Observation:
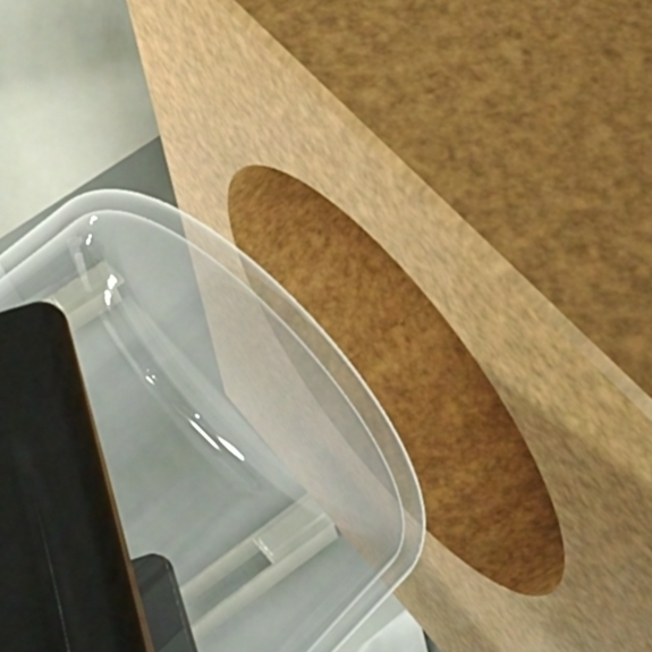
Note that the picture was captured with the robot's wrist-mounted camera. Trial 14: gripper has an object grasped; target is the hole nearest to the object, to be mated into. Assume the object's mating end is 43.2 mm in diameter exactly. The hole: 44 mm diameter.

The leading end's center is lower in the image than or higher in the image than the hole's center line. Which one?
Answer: higher
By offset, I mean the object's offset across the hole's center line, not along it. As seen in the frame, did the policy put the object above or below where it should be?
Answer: Above
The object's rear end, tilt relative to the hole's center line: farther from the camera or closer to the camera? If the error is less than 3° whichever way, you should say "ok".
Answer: closer
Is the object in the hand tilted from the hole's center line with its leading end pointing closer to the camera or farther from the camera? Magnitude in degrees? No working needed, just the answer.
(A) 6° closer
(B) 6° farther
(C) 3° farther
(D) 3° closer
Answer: B
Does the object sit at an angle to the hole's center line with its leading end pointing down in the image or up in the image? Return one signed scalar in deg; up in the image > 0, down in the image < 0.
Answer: 7
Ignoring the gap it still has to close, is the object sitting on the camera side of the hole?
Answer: No
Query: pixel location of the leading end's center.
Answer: [256, 371]
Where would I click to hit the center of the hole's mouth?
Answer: [380, 386]
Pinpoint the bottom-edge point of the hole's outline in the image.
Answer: [532, 596]
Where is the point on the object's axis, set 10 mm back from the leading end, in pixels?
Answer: [174, 446]
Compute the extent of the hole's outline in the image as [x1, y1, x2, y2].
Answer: [227, 164, 564, 595]
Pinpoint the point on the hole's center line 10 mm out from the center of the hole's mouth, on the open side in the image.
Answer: [288, 454]
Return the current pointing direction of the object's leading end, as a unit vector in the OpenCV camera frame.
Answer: [0.70, -0.64, 0.32]
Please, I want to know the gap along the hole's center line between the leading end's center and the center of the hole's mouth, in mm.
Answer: 7.1
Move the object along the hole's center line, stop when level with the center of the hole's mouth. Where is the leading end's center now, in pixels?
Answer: [319, 326]
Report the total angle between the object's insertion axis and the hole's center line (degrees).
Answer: 9
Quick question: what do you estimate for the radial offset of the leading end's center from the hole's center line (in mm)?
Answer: 8.6
